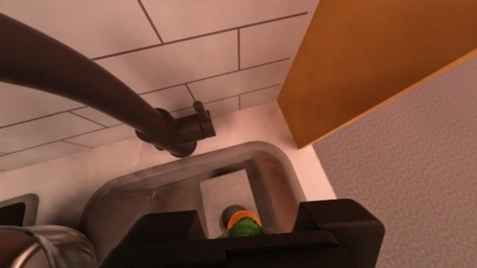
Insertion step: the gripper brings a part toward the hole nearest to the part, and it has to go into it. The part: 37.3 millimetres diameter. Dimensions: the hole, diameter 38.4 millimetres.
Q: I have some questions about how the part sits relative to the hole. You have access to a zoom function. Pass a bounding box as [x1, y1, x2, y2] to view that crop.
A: [180, 168, 280, 268]
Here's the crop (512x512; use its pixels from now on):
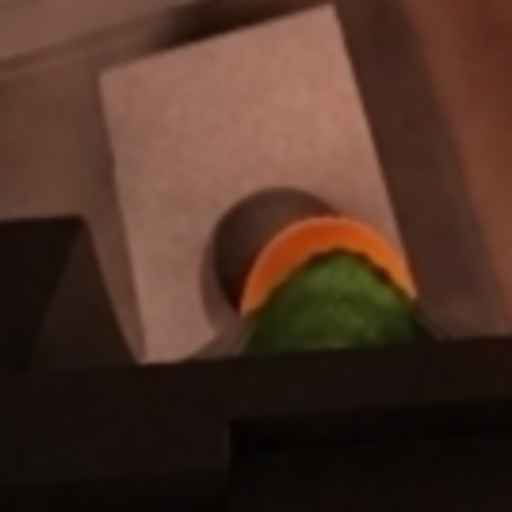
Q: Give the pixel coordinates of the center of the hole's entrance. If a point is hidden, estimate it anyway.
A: x=281, y=277
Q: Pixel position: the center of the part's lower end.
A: x=328, y=309
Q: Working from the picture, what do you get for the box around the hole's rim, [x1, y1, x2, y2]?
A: [199, 186, 362, 373]
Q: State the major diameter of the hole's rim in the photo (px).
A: 187 px
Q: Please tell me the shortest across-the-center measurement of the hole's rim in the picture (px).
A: 162 px
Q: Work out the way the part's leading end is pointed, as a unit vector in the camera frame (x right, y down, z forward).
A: [0.02, 0.41, 0.91]
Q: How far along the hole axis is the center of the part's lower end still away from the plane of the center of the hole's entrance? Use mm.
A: Unclear when looking along the axis: about 4 to 25 mm. A look from the side would help.
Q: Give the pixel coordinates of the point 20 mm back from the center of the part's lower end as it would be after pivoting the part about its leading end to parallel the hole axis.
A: x=331, y=340
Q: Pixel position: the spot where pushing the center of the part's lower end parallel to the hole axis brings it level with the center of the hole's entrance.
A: x=327, y=298
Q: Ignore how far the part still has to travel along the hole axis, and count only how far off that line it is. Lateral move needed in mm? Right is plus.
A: -10.9 mm
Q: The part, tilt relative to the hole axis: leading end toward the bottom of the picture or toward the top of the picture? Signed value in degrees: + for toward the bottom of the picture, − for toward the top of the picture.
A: 5
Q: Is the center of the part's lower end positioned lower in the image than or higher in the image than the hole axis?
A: lower
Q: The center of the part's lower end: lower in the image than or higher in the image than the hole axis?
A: lower
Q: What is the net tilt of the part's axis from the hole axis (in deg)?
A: 5°
